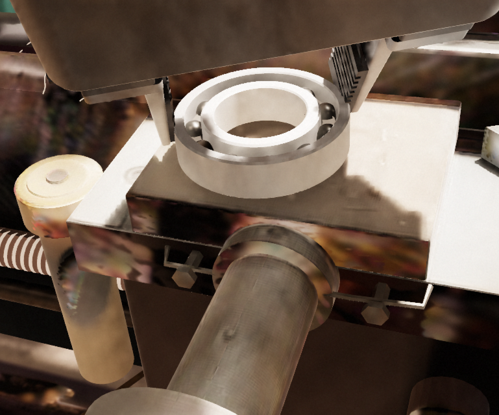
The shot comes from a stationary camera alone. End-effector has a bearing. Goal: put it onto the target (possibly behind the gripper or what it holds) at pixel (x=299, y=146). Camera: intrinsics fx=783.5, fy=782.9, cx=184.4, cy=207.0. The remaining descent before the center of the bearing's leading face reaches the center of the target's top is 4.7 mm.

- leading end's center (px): [262, 146]
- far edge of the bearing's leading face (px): [261, 100]
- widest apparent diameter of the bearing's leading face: 173 px
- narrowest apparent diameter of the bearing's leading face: 98 px
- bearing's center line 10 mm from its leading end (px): [260, 125]
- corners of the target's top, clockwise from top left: [206, 77], [462, 100], [431, 242], [122, 195]
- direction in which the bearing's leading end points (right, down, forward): [0.12, 0.77, 0.63]
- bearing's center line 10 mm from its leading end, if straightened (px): [261, 125]
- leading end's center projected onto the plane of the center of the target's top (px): [262, 155]
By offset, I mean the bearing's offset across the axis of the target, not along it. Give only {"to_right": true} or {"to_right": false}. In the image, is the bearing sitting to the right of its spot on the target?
{"to_right": false}
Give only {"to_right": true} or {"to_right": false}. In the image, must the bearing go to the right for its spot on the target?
{"to_right": true}
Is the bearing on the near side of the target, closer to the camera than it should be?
Yes
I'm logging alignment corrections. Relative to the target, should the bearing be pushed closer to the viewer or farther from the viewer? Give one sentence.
It should be pushed farther from the viewer.
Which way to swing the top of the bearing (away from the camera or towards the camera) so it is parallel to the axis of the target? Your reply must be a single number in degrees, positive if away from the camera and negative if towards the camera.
1.3
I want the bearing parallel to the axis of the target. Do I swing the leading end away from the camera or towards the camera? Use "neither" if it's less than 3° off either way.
neither
